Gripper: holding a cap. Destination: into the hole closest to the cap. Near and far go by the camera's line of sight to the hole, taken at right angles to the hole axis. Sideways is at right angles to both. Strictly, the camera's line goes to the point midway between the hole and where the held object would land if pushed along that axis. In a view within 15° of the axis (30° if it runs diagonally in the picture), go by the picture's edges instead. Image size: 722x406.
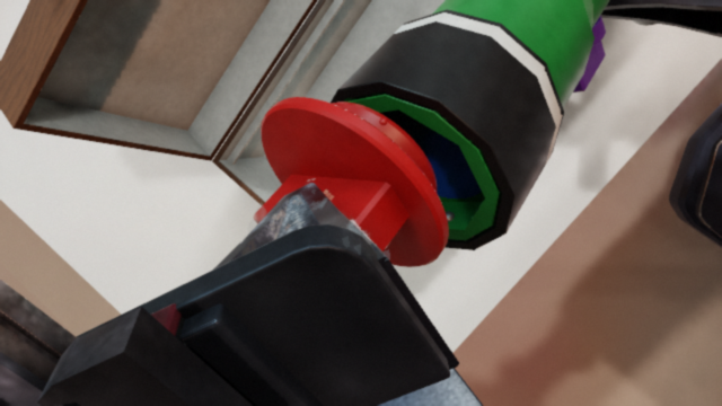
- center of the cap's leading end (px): (374, 159)
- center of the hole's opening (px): (408, 174)
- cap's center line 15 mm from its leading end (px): (342, 197)
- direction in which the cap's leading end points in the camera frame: [0.57, -0.70, 0.44]
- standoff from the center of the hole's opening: 5.0 mm
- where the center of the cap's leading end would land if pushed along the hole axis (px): (384, 148)
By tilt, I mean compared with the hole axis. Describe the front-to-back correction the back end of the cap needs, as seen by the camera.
Leaning toward the camera
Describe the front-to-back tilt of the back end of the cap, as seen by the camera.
Leaning away from the camera
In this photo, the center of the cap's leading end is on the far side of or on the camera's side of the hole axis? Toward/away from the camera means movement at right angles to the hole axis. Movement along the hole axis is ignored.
camera's side
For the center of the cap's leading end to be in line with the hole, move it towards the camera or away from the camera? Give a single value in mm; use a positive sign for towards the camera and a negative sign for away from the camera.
-2.5
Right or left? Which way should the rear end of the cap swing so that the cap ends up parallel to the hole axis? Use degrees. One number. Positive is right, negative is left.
+0.3
